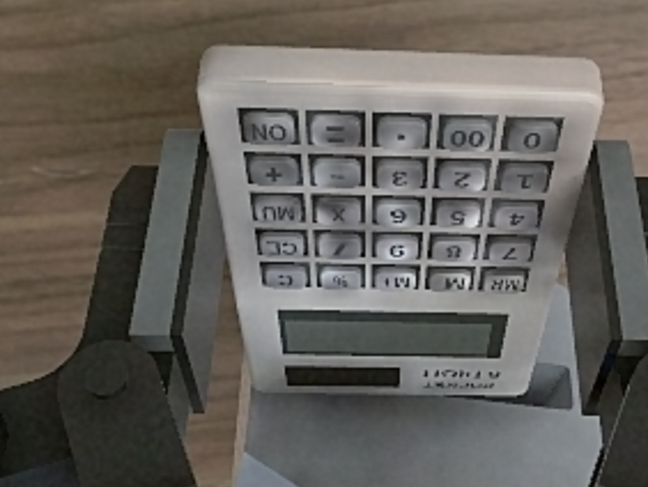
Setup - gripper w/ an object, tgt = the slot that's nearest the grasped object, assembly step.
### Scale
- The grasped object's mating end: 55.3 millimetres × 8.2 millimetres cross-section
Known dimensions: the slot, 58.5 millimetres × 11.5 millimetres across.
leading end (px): [390, 379]
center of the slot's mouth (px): [442, 372]
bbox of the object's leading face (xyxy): [253, 360, 524, 398]
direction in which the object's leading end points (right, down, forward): [-0.07, 0.56, 0.83]
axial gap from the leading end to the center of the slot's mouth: 5 mm
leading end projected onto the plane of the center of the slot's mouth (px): [385, 391]
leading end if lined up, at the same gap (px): [448, 360]
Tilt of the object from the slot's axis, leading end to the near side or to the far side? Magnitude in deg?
far side, 7°
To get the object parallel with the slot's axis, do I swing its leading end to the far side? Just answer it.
no
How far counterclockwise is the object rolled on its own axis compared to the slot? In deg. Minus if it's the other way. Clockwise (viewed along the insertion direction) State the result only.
0
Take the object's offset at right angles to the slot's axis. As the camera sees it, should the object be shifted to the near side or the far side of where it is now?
the far side
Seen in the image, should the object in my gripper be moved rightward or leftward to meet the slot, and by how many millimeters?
Rightward, 9 mm
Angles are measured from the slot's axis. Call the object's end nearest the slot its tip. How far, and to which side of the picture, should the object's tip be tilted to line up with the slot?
9° to the left
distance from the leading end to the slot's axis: 14 mm
